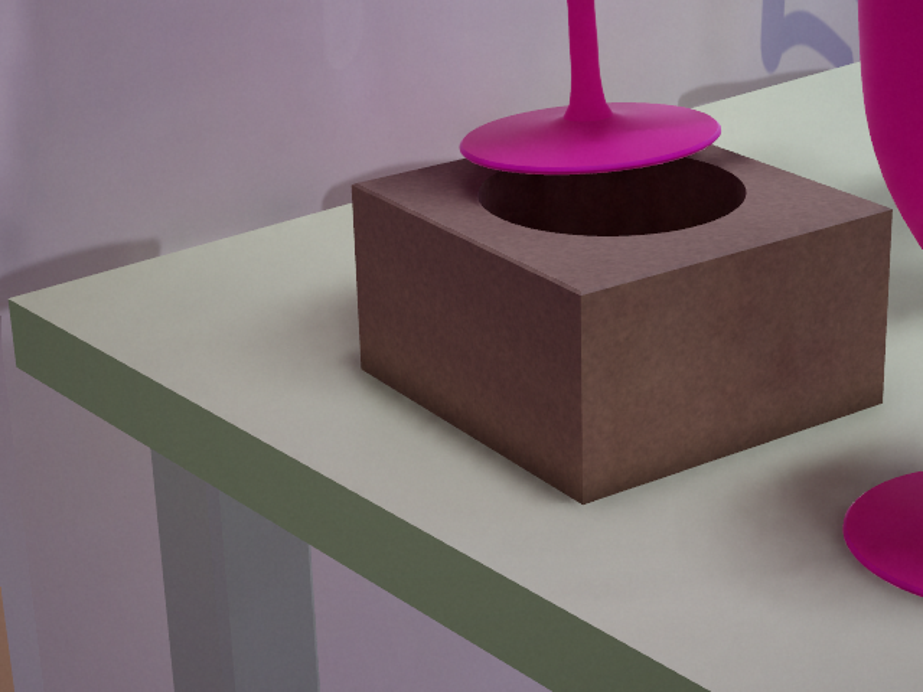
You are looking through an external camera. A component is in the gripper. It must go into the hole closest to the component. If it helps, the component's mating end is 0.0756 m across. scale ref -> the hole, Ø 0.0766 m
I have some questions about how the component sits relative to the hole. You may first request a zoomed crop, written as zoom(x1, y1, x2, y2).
zoom(353, 0, 923, 570)
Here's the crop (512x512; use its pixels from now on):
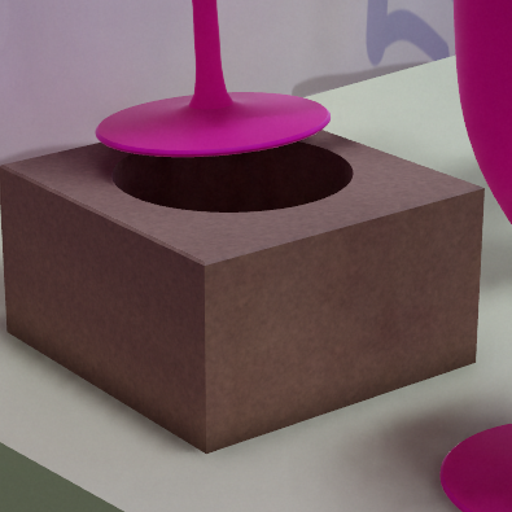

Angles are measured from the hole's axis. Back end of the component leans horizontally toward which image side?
Left

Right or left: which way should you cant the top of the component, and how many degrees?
Right, 3 degrees

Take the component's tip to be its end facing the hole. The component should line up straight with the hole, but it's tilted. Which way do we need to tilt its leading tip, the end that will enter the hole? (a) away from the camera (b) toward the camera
a

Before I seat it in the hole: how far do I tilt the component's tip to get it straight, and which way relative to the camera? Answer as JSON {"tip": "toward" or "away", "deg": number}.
{"tip": "away", "deg": 3}

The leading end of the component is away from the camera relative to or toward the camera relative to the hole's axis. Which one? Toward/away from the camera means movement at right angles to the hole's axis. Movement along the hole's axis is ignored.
Away

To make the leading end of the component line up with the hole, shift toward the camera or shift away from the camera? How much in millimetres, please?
Toward, 11.4 mm
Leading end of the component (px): (212, 126)
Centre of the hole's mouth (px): (231, 171)
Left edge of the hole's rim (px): (111, 173)
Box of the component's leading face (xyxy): [96, 97, 330, 157]
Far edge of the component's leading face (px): (213, 98)
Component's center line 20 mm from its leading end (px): (208, 65)
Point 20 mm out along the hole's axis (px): (231, 111)
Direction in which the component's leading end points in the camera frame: [0.08, 0.94, 0.33]
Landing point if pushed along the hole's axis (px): (212, 160)
